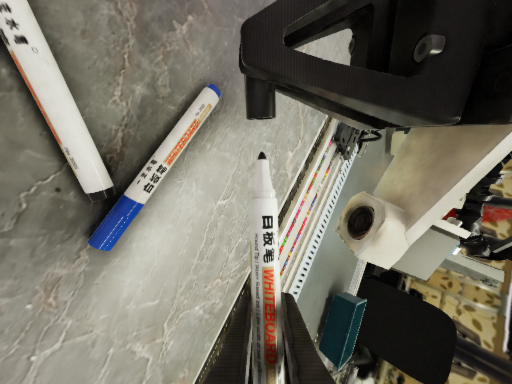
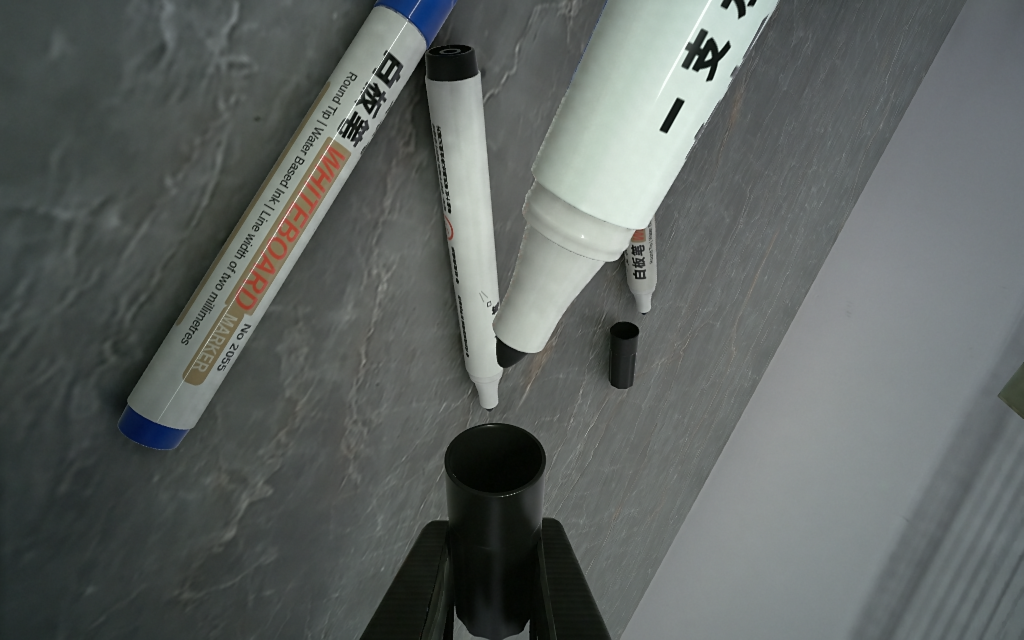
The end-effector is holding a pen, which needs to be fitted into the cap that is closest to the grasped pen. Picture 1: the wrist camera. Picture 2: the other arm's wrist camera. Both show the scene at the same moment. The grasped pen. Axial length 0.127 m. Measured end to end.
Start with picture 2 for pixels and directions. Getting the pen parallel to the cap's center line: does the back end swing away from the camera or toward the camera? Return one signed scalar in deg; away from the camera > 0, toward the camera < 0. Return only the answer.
-1

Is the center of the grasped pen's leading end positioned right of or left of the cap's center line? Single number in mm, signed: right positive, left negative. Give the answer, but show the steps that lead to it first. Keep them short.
Leading end at (502, 366), cap at (495, 456)
Gap along the axis ≈ 15.3 mm
Pushed straight in, it lands at (501, 455)
Its miss has a component of 6.0 px right
Scale that way ≈ 7.24 px/mm
Offset = 6.0 / 7.24 = 0.8 mm
So: 0.8
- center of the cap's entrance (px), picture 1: (261, 118)
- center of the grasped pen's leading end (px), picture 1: (261, 151)
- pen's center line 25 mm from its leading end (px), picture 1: (263, 201)
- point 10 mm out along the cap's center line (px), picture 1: (261, 140)
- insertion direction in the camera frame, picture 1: [-0.04, -0.95, -0.31]
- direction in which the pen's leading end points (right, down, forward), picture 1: [-0.02, -1.00, 0.08]
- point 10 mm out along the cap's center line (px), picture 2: (495, 400)
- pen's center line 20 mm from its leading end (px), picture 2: (573, 227)
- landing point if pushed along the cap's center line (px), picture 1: (260, 118)
